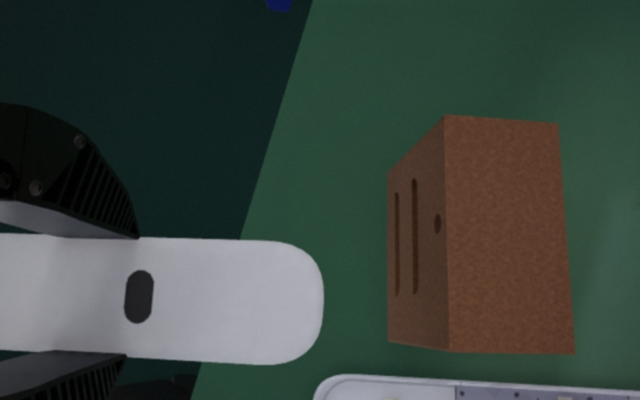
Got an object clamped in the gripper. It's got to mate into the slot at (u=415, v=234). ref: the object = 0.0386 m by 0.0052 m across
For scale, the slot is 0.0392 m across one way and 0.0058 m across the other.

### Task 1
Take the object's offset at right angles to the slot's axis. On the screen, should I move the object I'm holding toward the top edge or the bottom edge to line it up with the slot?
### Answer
top
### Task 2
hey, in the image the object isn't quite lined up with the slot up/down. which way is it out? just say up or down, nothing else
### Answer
down
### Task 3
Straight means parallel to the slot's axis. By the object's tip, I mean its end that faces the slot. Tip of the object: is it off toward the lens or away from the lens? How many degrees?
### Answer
Toward the lens, 15°
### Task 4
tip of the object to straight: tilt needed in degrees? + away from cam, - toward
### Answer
+15°
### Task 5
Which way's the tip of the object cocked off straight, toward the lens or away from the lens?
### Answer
Toward
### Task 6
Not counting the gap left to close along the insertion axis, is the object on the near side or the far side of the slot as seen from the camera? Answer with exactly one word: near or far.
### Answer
near
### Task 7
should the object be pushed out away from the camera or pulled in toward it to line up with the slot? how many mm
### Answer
pushed out away from the camera, 5 mm
